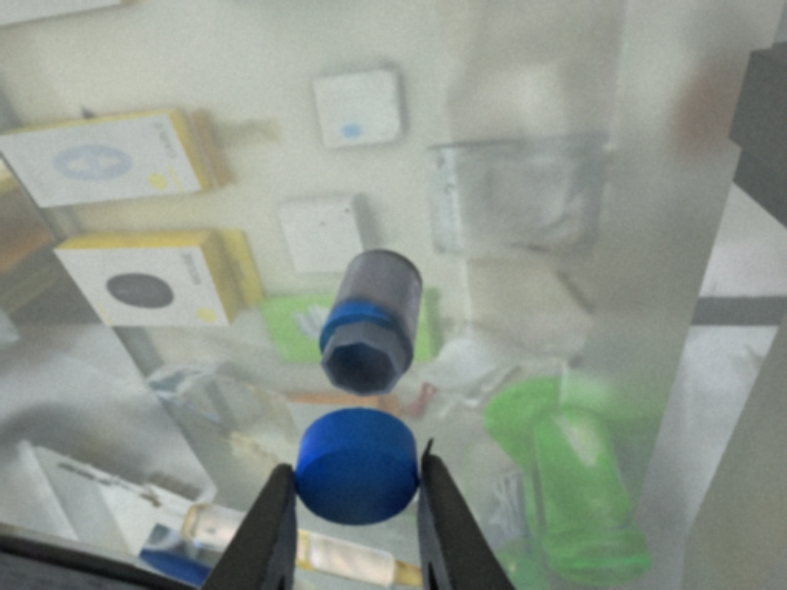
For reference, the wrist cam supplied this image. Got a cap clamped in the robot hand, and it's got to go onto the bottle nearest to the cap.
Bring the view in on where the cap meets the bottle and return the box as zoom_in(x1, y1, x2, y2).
zoom_in(260, 310, 490, 540)
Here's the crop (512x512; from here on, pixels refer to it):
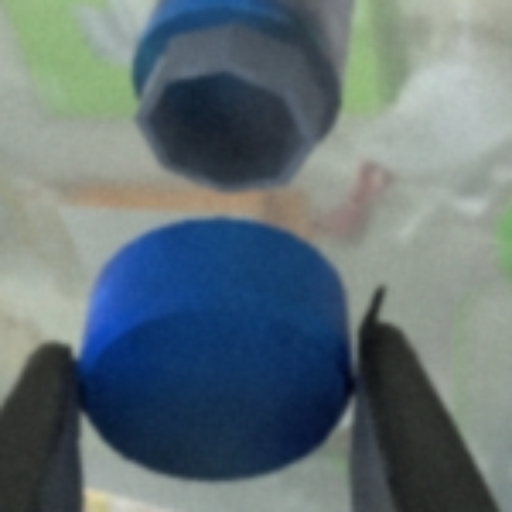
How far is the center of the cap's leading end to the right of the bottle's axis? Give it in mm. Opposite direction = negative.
4
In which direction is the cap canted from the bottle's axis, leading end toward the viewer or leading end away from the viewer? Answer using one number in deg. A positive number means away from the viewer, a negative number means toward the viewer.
8.7
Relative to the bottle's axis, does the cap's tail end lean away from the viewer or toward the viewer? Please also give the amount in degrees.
8.7° toward
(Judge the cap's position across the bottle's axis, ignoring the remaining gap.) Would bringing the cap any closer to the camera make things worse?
No
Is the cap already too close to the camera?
No
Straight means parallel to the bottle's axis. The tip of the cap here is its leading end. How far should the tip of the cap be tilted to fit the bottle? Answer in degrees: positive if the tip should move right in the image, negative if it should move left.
+7.7°
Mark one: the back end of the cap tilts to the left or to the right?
right
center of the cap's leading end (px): (218, 314)
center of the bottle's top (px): (224, 131)
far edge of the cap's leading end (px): (200, 400)
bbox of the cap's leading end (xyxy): [87, 217, 348, 401]
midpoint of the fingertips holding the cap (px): (219, 372)
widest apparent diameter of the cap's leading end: 260 px
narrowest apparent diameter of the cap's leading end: 183 px
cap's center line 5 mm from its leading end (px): (217, 356)
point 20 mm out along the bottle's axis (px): (186, 282)
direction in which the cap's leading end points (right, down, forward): [-0.04, -0.50, 0.87]
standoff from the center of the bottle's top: 19 mm
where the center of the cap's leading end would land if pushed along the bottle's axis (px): (250, 170)
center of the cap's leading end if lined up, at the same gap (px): (188, 275)
